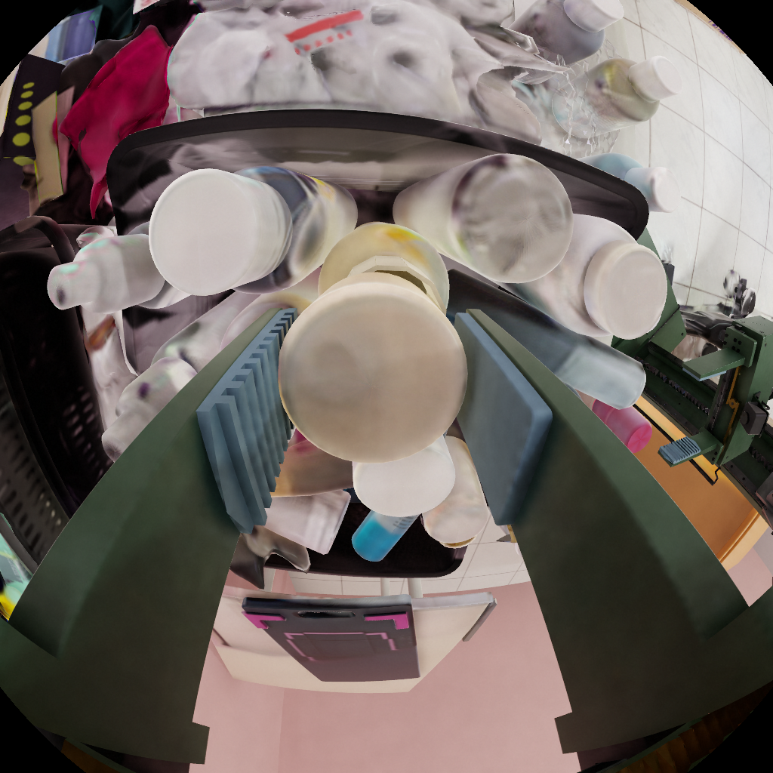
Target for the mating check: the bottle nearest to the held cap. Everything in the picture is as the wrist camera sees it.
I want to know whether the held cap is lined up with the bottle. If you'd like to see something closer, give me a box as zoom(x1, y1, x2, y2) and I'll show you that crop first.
zoom(260, 250, 480, 470)
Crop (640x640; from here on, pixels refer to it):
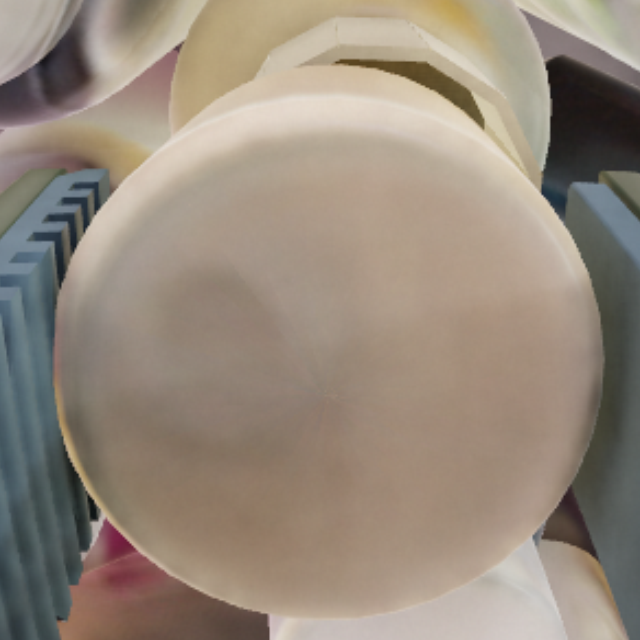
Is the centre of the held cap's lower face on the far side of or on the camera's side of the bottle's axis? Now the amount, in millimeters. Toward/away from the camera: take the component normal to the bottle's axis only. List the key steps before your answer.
Leading end at [332, 268], bottle at [376, 210]
Gap along the axis ≈ 4.3 mm
Pushed straight on, it lands at [331, 253]
Its miss has a component of 38.8 px away from the camera
Scale that way ≈ 9.4 px/mm
Offset = 38.8 / 9.4 = 4.1 mm
=> 4.1 mm to the far side
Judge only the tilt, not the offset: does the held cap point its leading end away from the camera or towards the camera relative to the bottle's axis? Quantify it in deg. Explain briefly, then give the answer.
Leading end at [332, 268]
30 mm back along its center line: [334, 383]
If it were straight, that would be at [337, 417]
The difference has a component of 33.1 px towards the camera
At about 12.79 px/mm, that's 33.1 / 12.79 = 2.6 mm
Its tail end leans asin(2.6 / 30) = 5° that way, so its leading end points away from the camera
=> 5° away
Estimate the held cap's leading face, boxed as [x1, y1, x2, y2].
[132, 65, 532, 450]
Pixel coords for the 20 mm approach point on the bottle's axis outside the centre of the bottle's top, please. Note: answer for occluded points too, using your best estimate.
[389, 281]
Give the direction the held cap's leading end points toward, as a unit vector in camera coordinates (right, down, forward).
[-0.04, -0.39, 0.92]
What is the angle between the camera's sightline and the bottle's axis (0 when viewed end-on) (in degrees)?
17
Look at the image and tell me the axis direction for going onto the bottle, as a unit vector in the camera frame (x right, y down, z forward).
[-0.04, -0.46, 0.88]
